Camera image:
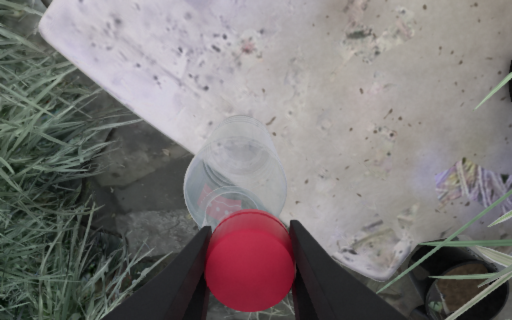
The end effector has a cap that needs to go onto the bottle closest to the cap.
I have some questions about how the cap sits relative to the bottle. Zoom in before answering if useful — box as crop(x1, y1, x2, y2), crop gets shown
crop(160, 110, 350, 300)
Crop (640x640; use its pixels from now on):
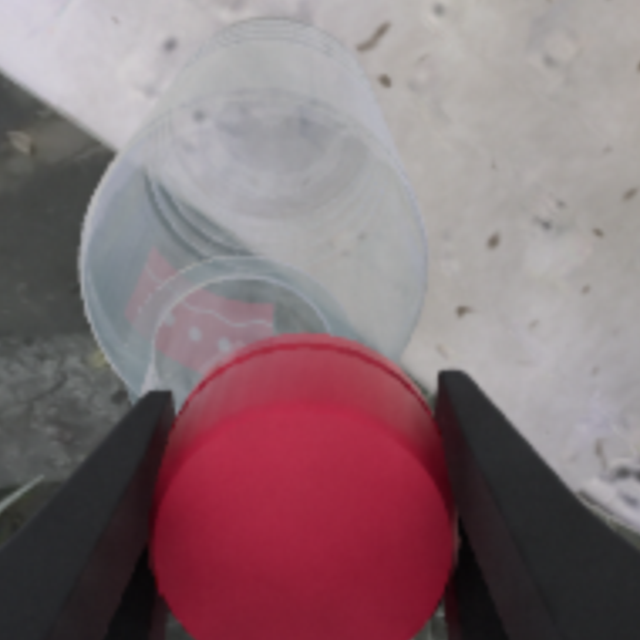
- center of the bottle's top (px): (235, 429)
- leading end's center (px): (305, 460)
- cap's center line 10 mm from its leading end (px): (304, 507)
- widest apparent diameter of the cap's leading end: 273 px
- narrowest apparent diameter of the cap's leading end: 249 px
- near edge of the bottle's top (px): (239, 335)
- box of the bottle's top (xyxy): [134, 336, 336, 516]
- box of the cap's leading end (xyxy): [169, 331, 442, 582]
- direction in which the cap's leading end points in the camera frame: [0.00, -0.20, 0.98]
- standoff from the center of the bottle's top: 7.0 mm
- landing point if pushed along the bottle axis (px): (305, 429)
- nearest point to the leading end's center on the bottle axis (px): (231, 460)
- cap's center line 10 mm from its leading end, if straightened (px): (306, 513)

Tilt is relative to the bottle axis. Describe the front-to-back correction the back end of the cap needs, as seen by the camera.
Leaning away from the camera
